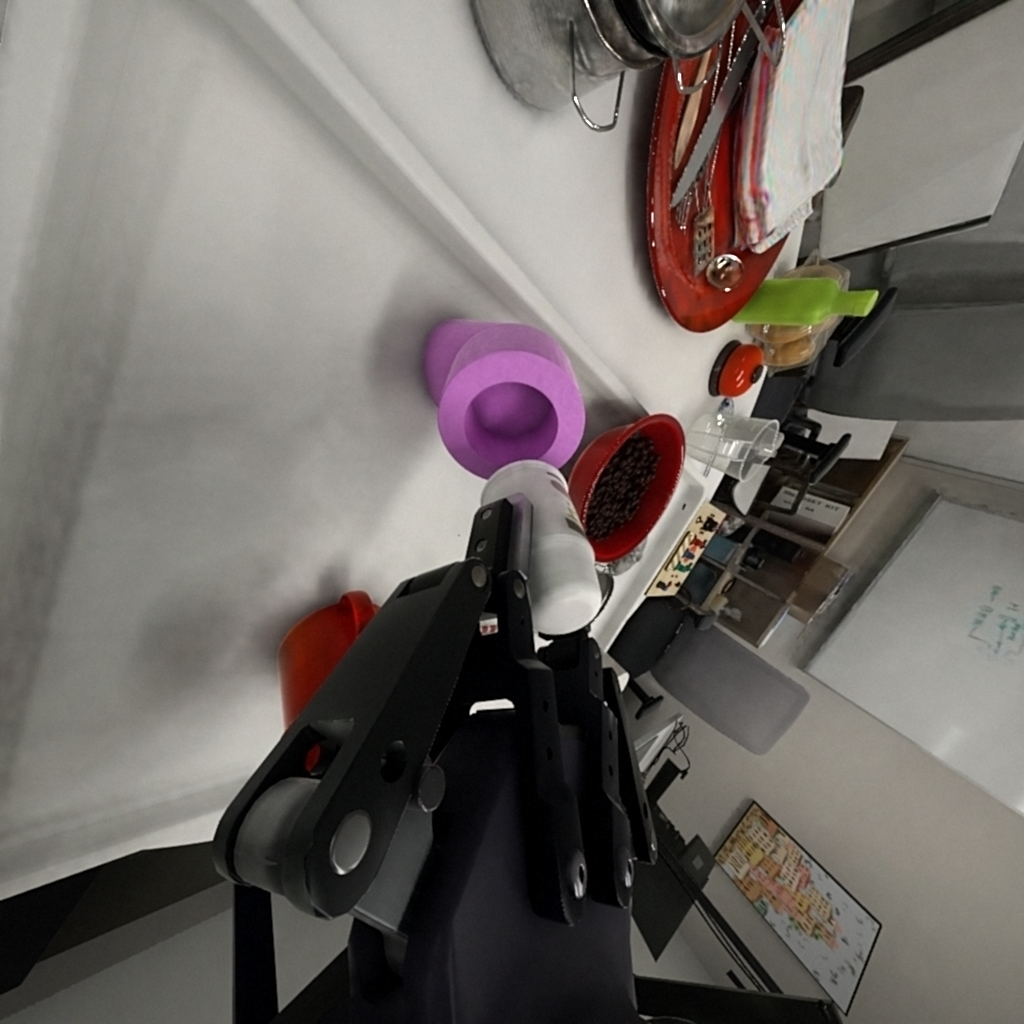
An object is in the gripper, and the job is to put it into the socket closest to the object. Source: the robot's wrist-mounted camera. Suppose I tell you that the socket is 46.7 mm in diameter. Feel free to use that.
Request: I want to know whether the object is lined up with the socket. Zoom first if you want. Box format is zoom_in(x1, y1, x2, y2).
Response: zoom_in(310, 340, 720, 750)
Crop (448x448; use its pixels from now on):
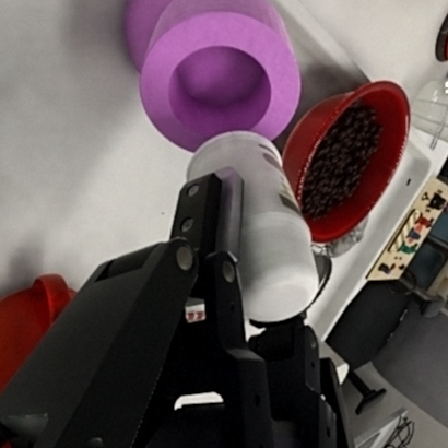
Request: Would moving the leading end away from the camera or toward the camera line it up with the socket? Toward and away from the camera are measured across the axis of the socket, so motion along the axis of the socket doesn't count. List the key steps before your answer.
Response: Leading end at (233, 173), socket at (219, 96)
Gap along the axis ≈ 19.4 mm
Pushed straight in, it lands at (233, 147)
Its miss has a component of 51.2 px away from the camera
Scale that way ≈ 1.73 px/mm
Offset = 51.2 / 1.73 = 29.6 mm
Final answer: Toward
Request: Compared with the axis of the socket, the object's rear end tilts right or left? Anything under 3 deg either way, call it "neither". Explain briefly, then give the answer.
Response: Leading end at (233, 173)
50 mm back along its center line: (262, 252)
If it were straight, that would be at (236, 263)
The difference has a component of 25.5 px right
At about 2.72 px/mm, that's 25.5 / 2.72 = 9.4 mm
Its rear end leans asin(9.4 / 50) = 11° that way, so its leading end points left
Final answer: Right
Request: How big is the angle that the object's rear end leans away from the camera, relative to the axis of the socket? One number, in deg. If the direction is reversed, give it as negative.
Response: -7
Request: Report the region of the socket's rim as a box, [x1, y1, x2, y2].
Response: [168, 45, 271, 138]
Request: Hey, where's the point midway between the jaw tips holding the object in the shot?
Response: (248, 210)
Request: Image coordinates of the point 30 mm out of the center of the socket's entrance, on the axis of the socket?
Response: (219, 136)
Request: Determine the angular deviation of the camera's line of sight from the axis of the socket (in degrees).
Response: 30 deg
